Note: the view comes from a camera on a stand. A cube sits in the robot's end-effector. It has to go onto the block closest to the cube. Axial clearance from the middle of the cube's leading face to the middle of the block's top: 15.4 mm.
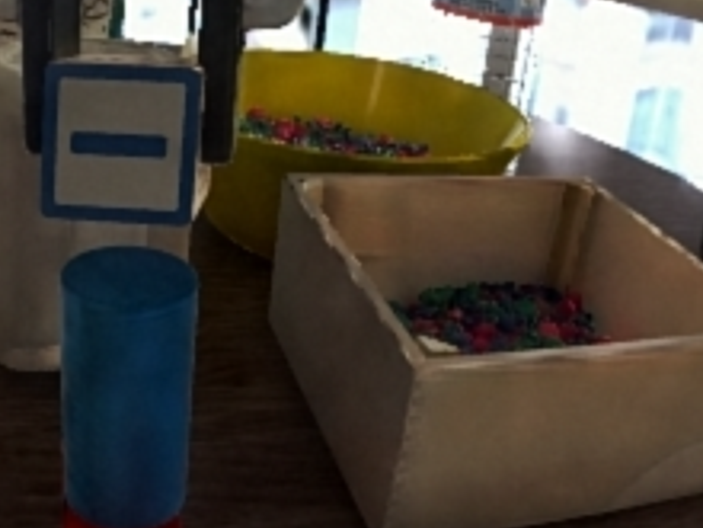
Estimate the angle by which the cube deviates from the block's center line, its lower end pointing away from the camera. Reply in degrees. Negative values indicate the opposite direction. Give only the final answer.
-10

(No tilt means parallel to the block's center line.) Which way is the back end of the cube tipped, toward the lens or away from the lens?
Away from the lens

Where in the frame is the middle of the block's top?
[129, 273]

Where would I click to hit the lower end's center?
[129, 205]

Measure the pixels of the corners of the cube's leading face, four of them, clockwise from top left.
[39, 218], [78, 186], [209, 195], [191, 228]

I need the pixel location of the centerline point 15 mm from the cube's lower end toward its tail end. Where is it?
[131, 132]

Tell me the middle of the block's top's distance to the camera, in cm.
19.9 cm

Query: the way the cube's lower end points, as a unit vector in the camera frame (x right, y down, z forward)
[-0.06, 0.97, 0.22]

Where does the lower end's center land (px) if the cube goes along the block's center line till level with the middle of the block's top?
[127, 273]

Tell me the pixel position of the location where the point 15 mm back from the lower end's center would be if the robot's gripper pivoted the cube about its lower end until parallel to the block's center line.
[133, 135]

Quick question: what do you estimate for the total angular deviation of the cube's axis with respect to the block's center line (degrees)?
10
